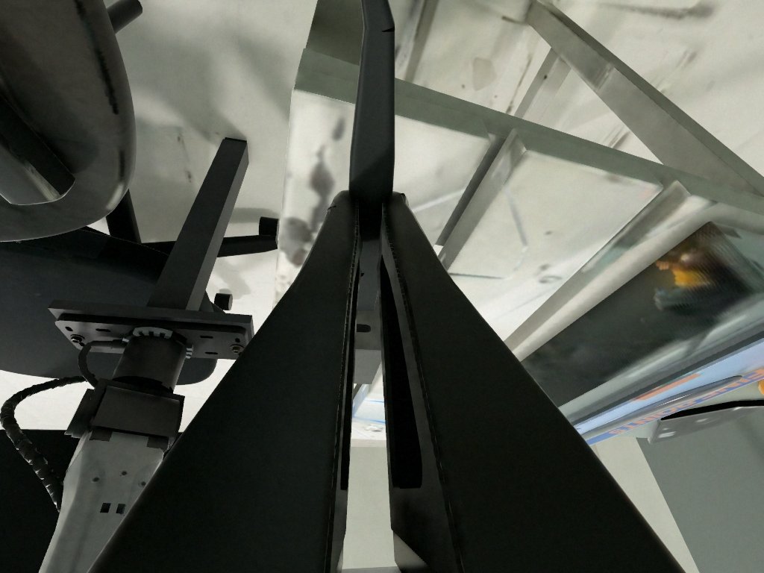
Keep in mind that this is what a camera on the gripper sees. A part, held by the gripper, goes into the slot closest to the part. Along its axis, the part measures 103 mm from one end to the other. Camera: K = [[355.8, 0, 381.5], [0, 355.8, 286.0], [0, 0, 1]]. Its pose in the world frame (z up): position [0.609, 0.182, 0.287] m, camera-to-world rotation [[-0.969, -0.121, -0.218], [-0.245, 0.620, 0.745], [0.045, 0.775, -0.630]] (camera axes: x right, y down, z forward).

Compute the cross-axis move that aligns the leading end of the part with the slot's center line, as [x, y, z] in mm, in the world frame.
[1.3, 0.1, 3.6]
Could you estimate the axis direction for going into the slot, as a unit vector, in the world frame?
[-0.04, 1.00, 0.00]
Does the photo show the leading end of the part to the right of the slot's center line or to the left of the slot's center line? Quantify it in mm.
right, 0.4 mm
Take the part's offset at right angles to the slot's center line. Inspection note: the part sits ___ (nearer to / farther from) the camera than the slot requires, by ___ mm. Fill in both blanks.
Farther from, 3.8 mm
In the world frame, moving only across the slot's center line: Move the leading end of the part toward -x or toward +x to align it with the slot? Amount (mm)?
+x, 1.3 mm
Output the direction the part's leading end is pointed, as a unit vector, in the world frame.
[-0.19, 0.97, -0.15]
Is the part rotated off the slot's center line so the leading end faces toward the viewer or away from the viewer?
away
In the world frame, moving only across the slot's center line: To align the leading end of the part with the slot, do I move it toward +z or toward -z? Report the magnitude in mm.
+z, 3.6 mm
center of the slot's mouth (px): (357, 327)
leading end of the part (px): (364, 308)
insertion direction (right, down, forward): [-0.20, 0.62, 0.75]
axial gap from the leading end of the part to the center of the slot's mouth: 7.4 mm
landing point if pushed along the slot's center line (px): (361, 320)
